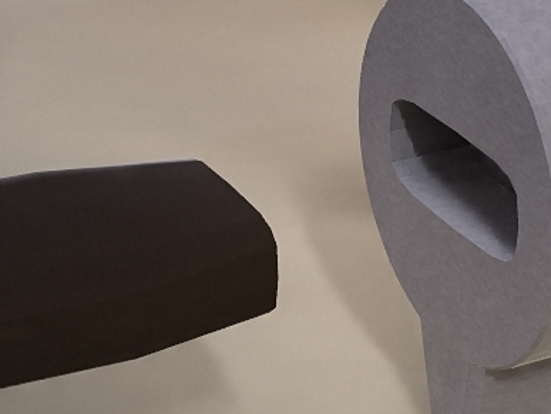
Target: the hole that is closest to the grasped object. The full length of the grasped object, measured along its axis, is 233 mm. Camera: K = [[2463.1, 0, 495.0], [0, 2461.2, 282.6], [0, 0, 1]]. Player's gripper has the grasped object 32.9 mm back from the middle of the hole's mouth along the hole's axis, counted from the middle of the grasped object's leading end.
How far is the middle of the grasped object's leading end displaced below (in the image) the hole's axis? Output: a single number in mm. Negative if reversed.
1

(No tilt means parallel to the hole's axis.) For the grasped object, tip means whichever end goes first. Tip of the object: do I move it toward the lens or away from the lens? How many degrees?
Toward the lens, 2°
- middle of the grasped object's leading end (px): (232, 232)
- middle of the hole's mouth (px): (451, 178)
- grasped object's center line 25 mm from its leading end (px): (53, 271)
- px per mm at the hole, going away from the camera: 3.4
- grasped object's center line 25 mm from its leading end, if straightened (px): (51, 274)
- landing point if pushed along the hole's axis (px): (452, 182)
